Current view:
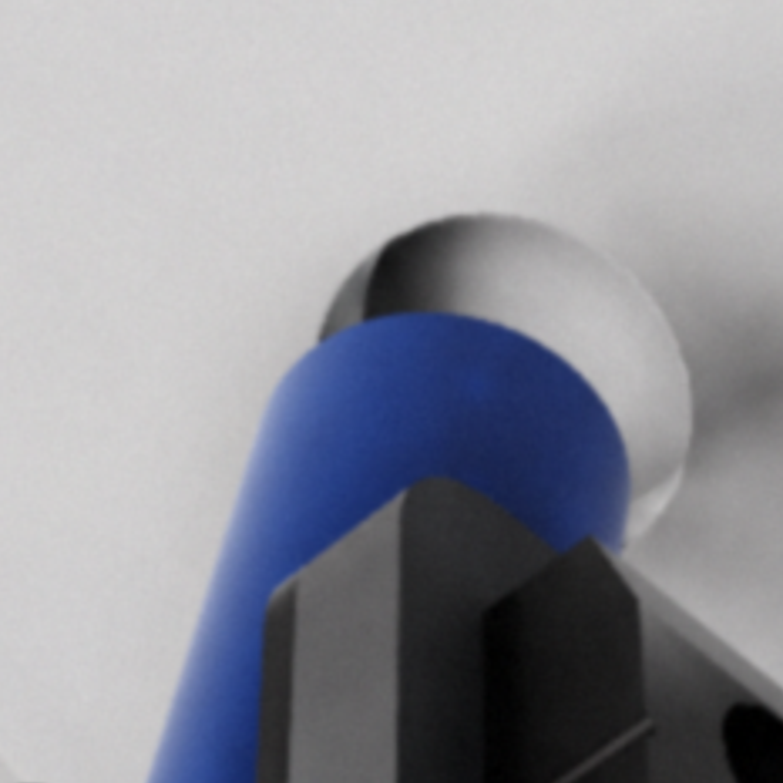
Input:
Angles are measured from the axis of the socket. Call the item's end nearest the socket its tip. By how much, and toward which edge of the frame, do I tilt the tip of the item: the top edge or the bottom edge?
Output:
10° toward the bottom edge
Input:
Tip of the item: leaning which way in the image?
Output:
Left
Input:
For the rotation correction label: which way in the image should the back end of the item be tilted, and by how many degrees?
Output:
Left, 8°
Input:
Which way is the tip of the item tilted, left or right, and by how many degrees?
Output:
Left, 8 degrees
